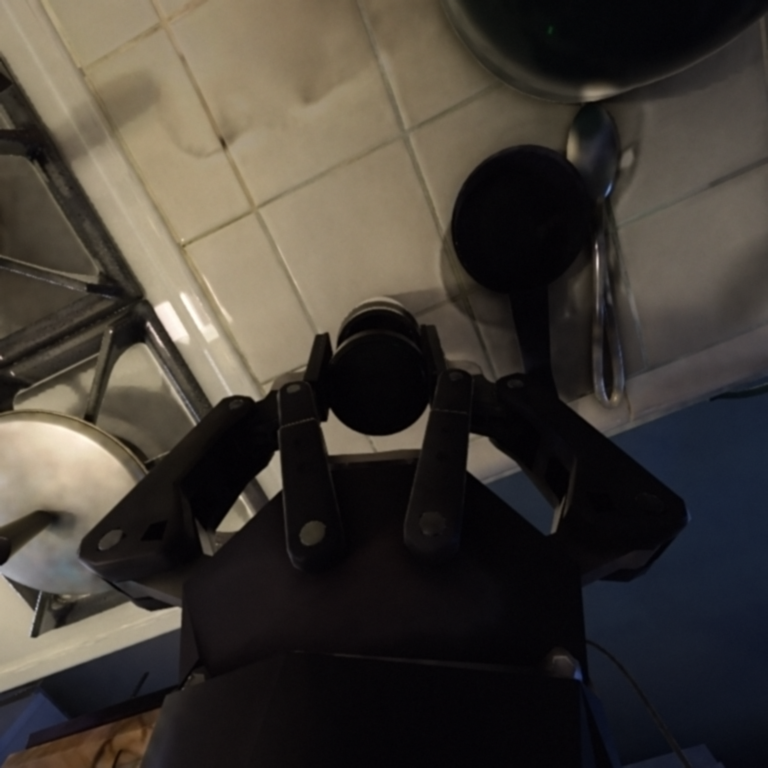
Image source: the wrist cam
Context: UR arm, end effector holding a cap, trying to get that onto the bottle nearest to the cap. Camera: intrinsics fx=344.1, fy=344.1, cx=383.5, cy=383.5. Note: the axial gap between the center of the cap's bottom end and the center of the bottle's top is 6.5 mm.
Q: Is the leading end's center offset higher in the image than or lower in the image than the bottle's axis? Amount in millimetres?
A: lower, 10.4 mm
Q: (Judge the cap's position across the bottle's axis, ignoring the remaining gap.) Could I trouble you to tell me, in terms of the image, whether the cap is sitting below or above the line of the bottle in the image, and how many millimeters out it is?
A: Below, 10.4 mm
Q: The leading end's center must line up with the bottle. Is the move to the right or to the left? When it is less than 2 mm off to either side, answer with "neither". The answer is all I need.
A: neither
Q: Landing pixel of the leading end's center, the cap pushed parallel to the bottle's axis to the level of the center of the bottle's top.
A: (378, 374)
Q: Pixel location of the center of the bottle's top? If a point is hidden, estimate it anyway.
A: (379, 352)
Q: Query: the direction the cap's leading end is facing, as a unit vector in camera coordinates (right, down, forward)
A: [0.00, -0.31, 0.95]
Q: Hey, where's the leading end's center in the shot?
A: (378, 378)
